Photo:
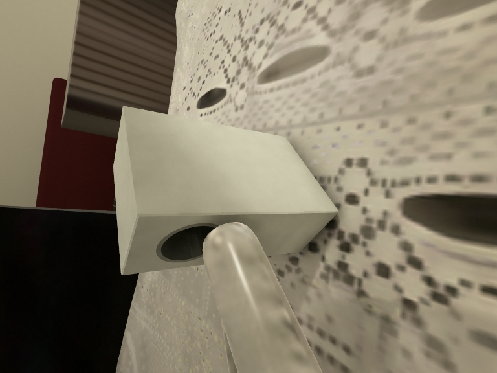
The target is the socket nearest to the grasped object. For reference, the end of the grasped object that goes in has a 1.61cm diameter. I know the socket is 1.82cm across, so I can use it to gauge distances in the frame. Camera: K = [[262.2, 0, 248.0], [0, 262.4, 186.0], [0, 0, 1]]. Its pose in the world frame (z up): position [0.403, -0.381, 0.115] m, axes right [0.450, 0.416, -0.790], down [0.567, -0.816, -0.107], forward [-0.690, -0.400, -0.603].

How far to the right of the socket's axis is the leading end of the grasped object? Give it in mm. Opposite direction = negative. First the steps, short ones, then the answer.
Leading end at (224,232), socket at (192,244)
Gap along the axis ≈ 3.4 mm
Pushed straight in, it lands at (221,223)
Its miss has a component of 33.8 px right
Scale that way ≈ 3.41 px/mm
Offset = 33.8 / 3.41 = 9.9 mm
So: 9.9
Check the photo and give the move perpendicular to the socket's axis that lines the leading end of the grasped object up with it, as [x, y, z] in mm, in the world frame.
[-2.1, -10.3, 4.9]
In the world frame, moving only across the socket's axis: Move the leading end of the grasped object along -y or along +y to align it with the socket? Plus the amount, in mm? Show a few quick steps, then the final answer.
Move right ≈ -9.9 mm, along [0.11, 0.55, -0.83]
Move to the far side ≈ 6.0 mm, along [-0.17, -0.81, -0.56]
y: -9.9 × 0.55 + 6.0 × -0.81 = -10.3 mm
So: 10.3 mm -y
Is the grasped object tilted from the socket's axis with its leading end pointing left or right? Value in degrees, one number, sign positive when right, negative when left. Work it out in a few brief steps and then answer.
Leading end at (224,232)
30 mm back along its center line: (268,345)
If it were straight, that would be at (265,346)
The difference has a component of 3.1 px right
At about 4.59 px/mm, that's 3.1 / 4.59 = 0.7 mm
Its back end leans asin(0.7 / 30) = 1° that way, so its leading end points left
So: -1
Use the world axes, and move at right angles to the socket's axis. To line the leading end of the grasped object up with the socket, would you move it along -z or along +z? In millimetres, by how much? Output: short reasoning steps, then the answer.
Move right ≈ -9.9 mm, along [0.11, 0.55, -0.83]
Move to the far side ≈ 6.0 mm, along [-0.17, -0.81, -0.56]
z: -9.9 × -0.83 + 6.0 × -0.56 = 4.9 mm
So: 4.9 mm +z
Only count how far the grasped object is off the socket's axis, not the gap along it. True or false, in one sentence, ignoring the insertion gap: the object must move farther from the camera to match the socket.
True, it must move farther from the camera.
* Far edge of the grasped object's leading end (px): (226,243)
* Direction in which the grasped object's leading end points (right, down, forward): [-0.38, -0.73, 0.57]
